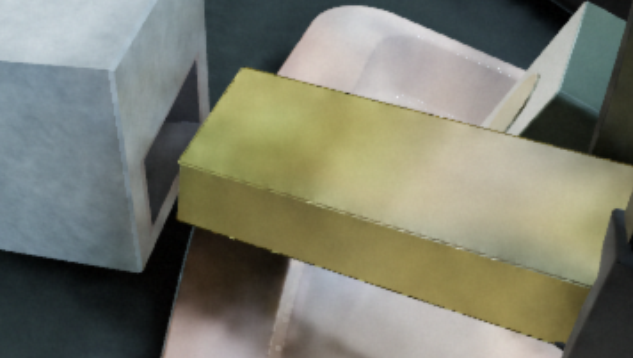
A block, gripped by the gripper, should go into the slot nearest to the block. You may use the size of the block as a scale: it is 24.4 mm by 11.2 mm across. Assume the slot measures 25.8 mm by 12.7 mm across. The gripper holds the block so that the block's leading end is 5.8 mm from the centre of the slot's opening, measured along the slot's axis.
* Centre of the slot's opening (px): (174, 140)
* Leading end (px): (208, 141)
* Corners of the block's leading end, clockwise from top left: (242, 64), (235, 124), (173, 220), (176, 161)
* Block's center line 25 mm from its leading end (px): (376, 190)
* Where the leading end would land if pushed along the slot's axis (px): (171, 137)
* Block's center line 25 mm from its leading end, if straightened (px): (384, 160)
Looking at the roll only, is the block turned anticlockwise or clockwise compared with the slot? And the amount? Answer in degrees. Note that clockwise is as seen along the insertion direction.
0°
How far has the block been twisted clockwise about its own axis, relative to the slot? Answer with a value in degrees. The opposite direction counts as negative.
0
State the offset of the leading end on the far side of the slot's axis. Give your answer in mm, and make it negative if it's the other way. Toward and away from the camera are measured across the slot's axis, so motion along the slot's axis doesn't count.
-2.2
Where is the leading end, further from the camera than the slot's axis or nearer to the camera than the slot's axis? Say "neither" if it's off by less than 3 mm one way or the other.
neither
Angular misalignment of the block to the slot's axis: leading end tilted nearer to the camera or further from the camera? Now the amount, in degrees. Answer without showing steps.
Further, 1°
